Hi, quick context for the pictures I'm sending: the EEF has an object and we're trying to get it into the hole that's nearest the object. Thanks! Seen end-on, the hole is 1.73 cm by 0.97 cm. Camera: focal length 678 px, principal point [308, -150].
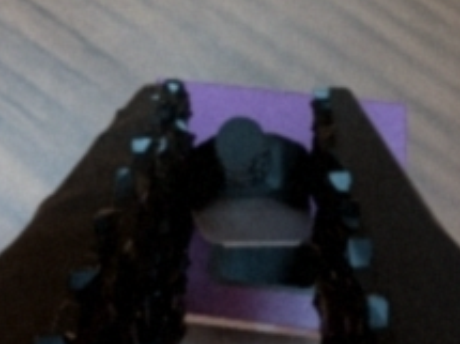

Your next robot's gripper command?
Tilt the object's rear end 3 degrees down in the image, pivoting on its leading end. Roll it 7 degrees clockwise, as seen from its rear end. Shift the object 1.0 mm right and 1.4 mm down in the image. Then guide it straight in.
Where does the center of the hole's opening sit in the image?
[270, 250]
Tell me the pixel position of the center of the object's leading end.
[262, 229]
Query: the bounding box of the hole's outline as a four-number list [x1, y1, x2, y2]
[215, 213, 323, 290]
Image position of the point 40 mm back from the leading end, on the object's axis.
[241, 149]
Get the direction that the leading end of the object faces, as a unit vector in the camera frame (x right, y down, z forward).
[0.01, 0.65, 0.76]
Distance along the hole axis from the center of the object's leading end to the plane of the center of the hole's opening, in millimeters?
Hard to tell when looking along the axis: about 7 to 22 mm. A look from the side would help.
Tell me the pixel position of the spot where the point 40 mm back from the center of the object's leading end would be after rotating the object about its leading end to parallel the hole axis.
[247, 171]
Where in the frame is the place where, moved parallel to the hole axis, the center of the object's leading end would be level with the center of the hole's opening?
[265, 241]
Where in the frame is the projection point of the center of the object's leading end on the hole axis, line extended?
[268, 240]
